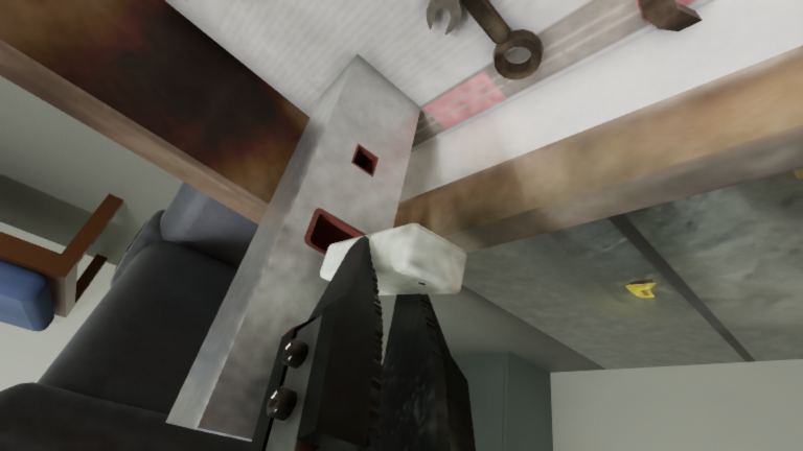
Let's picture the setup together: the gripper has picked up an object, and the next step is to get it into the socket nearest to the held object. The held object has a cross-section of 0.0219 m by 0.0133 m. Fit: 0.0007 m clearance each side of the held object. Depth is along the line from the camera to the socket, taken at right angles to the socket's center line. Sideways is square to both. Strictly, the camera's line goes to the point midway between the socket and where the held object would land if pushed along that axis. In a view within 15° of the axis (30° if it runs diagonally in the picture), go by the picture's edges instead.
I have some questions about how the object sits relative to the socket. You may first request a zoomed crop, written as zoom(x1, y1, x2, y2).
zoom(290, 170, 500, 380)
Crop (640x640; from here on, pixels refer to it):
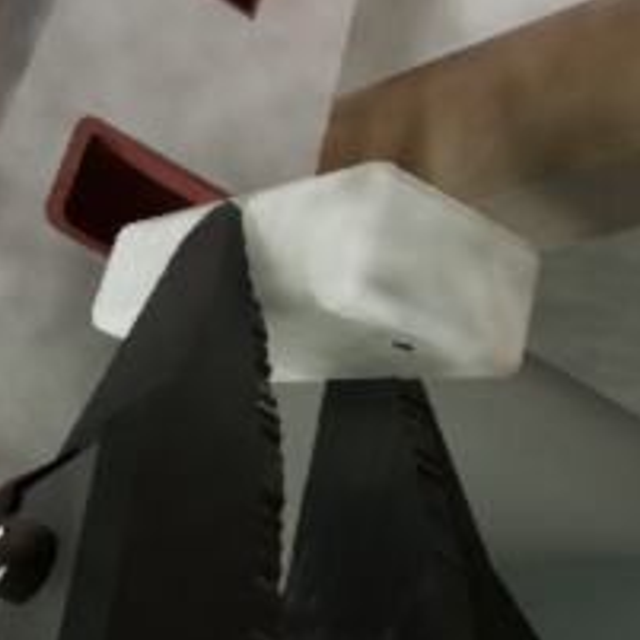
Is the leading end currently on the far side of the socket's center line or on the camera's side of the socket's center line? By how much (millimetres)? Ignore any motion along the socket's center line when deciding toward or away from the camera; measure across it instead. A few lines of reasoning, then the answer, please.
Leading end at (178, 305), socket at (152, 213)
Gap along the axis ≈ 9.7 mm
Pushed straight in, it lands at (137, 324)
Its miss has a component of 64.5 px towards the camera
Scale that way ≈ 6.53 px/mm
Offset = 64.5 / 6.53 = 9.9 mm
Final answer: Camera's side, 9.9 mm
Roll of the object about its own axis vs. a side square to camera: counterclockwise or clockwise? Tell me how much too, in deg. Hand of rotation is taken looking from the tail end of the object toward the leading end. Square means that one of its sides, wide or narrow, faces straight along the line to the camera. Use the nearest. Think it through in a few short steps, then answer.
Across its leading end, its midline runs from (162, 356) to (193, 256)
Square to the camera, that would run from (184, 359) to (172, 252)
So it's rolled about 27° clockwise
Final answer: Clockwise, 27°
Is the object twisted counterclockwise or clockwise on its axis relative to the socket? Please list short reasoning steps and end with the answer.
Across its leading end, its midline runs from (162, 356) to (193, 256)
Matched to the socket, that would run from (159, 355) to (196, 257)
So it's rolled about 4° counterclockwise
Final answer: Counterclockwise
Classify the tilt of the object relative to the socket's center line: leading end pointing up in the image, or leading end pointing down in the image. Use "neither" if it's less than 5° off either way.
Up
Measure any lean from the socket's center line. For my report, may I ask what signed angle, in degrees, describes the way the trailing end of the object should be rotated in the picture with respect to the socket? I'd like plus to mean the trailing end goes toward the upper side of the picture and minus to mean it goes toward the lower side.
+8°
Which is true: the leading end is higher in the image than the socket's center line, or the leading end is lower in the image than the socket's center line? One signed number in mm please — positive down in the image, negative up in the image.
11.7
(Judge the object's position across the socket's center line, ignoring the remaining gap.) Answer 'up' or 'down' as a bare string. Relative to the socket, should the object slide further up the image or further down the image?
up
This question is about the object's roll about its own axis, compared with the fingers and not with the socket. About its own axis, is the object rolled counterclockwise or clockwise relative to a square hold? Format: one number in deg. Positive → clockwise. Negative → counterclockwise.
-10
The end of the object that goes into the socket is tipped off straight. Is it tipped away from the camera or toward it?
away
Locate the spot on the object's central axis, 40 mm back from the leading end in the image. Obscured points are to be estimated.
(398, 277)
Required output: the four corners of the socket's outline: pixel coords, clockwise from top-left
(93, 125), (235, 207), (210, 299), (58, 221)
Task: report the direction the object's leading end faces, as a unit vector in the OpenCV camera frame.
[-0.62, 0.16, 0.77]
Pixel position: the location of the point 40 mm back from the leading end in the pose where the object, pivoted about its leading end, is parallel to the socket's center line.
(403, 202)
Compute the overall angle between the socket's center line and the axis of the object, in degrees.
11°
